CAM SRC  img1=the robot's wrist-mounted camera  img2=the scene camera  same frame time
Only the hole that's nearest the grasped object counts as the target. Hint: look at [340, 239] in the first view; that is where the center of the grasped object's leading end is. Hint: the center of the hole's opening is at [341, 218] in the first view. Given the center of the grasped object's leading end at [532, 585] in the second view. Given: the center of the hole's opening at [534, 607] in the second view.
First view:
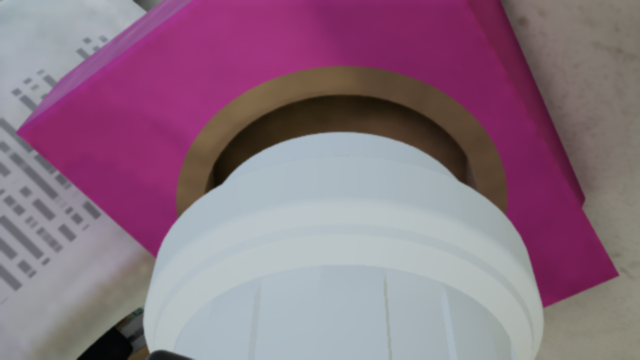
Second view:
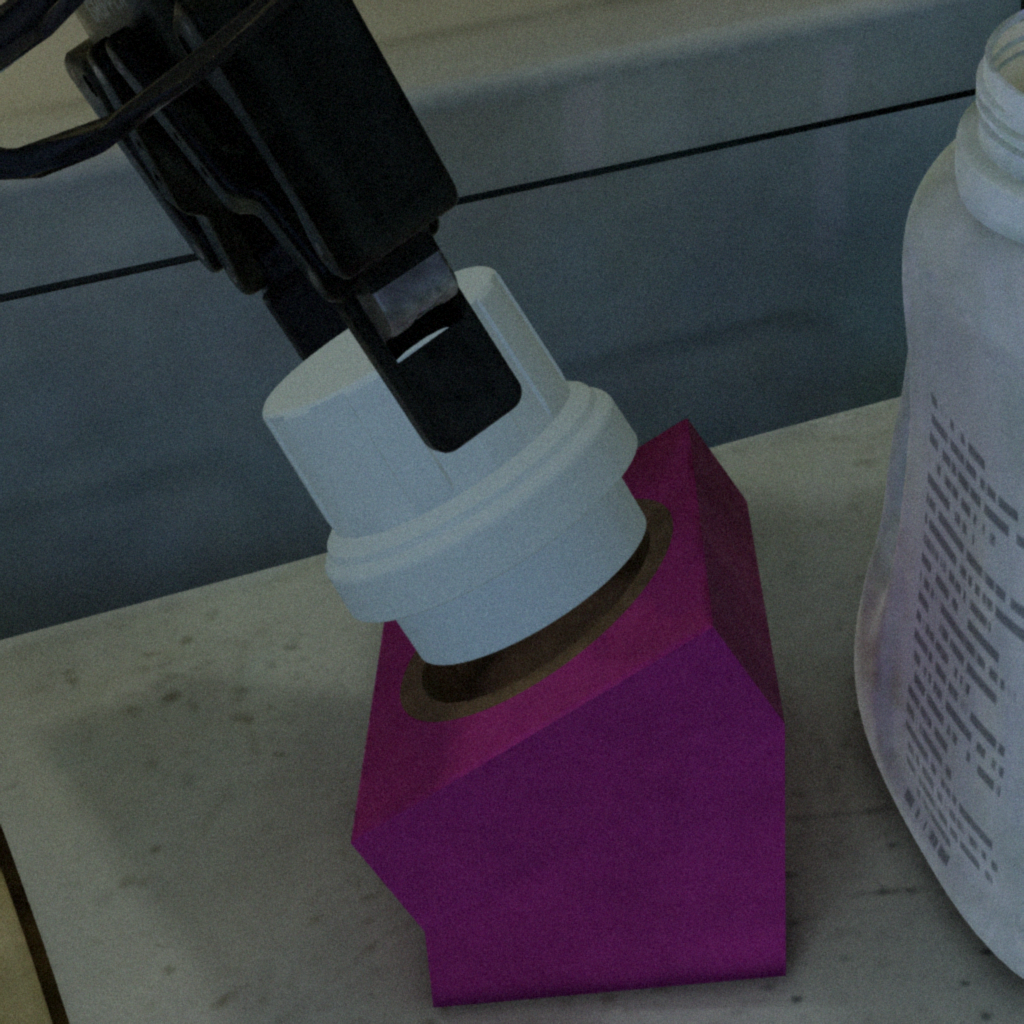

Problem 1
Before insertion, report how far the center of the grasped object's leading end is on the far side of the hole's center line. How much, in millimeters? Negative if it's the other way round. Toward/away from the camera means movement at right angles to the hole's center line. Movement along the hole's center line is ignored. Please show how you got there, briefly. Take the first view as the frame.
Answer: The first view: leading end at [340, 239], hole at [341, 218]
The second view: leading end at [532, 585], hole at [534, 607]
Let g be the gap along the axis, d the offset away from the first view's camera, and s the offset to the right in the first view
s ≈ -0.4 mm
In the first view it looks 4.6 mm out along the axis: 0.61 g + 0.79 d = 4.6
In the second view it looks 4.0 mm out along the axis: 0.93 g + 0.24 d + 0.27 s = 4.0
Solving: g = 3.6 mm, d = 3.0 mm
Answer: +3.0
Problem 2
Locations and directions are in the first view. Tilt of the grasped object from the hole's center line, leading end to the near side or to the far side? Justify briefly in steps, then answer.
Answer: If it were straight, the grasped object would be seen about 40° from end-on
It's seen about 45° from end-on
Its back end leans 45 - 40 = 5° to the far side, so its leading end points to the near side
Answer: Near side
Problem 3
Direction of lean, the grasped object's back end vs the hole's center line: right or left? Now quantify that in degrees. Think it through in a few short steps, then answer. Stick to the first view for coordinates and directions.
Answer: Leading end at [340, 239]
20 mm back along its center line: [341, 313]
If it were straight, that would be at [343, 307]
The difference has a component of 2.0 px left
At about 5.21 px/mm, that's 2.0 / 5.21 = 0.4 mm
Its back end leans asin(0.4 / 20) = 1° that way, so its leading end points right
Answer: Left, 1 degree
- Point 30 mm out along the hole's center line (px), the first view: [345, 321]
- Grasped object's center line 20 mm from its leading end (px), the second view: [485, 511]
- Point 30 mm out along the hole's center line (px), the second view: [454, 503]
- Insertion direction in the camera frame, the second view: [0.57, 0.75, 0.33]
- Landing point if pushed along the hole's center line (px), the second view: [541, 597]
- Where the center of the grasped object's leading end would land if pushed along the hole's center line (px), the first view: [340, 229]
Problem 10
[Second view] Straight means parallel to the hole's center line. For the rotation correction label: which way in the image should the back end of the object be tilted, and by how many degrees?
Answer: Left, 5°
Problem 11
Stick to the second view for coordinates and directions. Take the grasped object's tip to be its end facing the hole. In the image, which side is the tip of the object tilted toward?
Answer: Left
